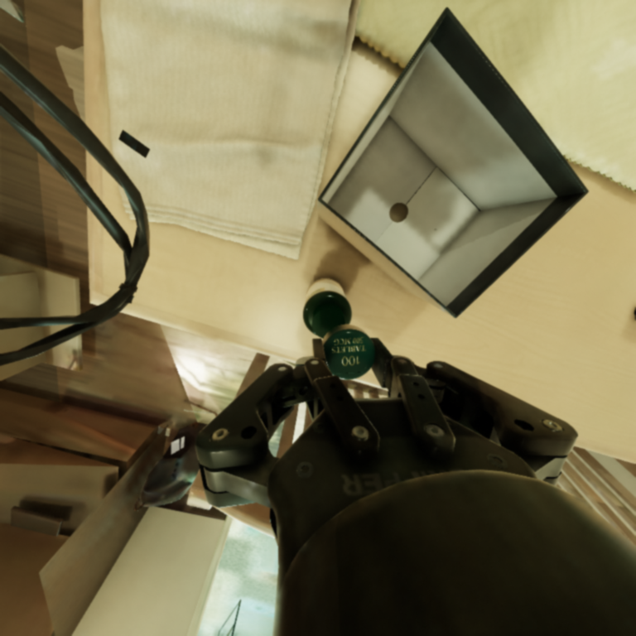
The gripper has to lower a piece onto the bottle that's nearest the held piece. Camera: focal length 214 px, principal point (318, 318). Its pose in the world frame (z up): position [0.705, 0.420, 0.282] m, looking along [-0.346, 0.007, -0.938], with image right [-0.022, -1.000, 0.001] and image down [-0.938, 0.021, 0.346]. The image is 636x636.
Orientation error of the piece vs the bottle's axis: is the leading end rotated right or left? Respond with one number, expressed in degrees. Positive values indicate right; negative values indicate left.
-2
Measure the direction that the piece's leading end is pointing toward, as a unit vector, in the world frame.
[-0.10, 0.02, -0.99]
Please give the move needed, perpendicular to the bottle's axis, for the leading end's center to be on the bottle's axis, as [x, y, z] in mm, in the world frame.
[7.5, 12.0, 0.0]
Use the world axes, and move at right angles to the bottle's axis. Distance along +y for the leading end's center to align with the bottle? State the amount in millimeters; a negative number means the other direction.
12.0
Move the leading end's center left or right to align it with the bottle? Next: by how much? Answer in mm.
10.5 mm left
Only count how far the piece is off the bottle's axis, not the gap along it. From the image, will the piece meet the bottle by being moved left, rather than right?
Yes
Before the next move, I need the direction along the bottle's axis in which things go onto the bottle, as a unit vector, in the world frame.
[0.00, 0.00, -1.00]
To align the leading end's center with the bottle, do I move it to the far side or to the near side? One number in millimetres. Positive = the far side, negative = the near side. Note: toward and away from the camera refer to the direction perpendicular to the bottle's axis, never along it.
-9.6
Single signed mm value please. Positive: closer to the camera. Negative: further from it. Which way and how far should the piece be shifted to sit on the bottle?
9.6
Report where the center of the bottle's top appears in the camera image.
(328, 324)
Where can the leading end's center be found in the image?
(345, 348)
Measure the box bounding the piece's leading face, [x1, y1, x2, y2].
[321, 324, 370, 370]
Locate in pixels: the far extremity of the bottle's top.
(331, 339)
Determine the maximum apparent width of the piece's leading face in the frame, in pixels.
50
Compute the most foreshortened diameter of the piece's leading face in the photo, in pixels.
46
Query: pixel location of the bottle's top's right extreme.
(345, 321)
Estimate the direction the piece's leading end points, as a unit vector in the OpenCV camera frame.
[-0.02, -0.25, 0.97]
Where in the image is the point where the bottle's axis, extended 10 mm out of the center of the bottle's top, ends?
(329, 328)
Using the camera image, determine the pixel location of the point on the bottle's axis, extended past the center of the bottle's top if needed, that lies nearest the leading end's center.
(330, 339)
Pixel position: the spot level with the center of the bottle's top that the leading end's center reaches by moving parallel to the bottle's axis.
(341, 331)
